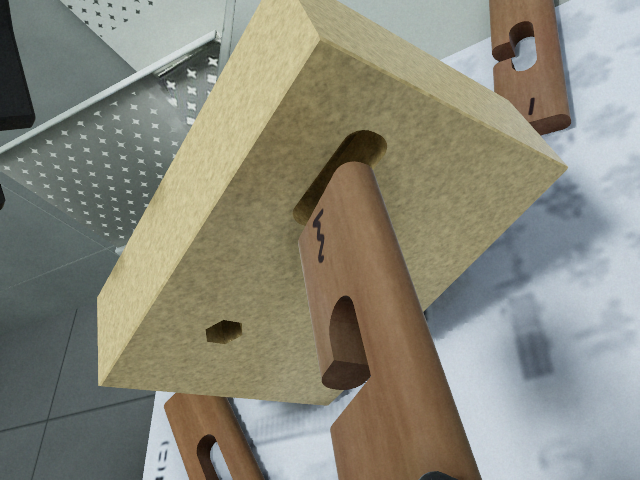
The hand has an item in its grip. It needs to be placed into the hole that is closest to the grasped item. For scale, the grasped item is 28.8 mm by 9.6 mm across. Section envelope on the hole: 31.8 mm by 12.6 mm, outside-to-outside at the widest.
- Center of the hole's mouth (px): (338, 181)
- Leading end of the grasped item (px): (334, 210)
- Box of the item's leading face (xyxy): [298, 162, 374, 253]
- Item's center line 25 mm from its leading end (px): (354, 290)
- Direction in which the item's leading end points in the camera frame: [-0.14, -0.68, 0.72]
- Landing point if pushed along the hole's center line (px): (321, 180)
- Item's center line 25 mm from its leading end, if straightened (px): (369, 291)
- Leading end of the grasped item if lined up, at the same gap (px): (352, 212)
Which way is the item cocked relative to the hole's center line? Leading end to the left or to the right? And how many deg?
Right, 6 degrees
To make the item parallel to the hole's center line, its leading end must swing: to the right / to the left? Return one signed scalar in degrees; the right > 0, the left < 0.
-6
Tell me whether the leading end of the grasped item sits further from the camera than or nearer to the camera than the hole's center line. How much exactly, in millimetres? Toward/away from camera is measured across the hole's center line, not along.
Nearer, 2.9 mm
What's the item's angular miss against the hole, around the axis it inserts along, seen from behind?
9 degrees counterclockwise
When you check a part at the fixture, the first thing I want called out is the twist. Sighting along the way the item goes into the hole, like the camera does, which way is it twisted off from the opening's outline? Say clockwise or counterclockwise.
counterclockwise
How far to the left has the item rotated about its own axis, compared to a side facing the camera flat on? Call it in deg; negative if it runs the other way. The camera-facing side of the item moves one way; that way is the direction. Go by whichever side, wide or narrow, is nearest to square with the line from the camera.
-36
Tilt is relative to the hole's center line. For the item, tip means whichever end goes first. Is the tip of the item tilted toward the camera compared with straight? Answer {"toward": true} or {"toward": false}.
{"toward": false}
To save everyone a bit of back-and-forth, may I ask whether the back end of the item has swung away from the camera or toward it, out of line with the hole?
Toward
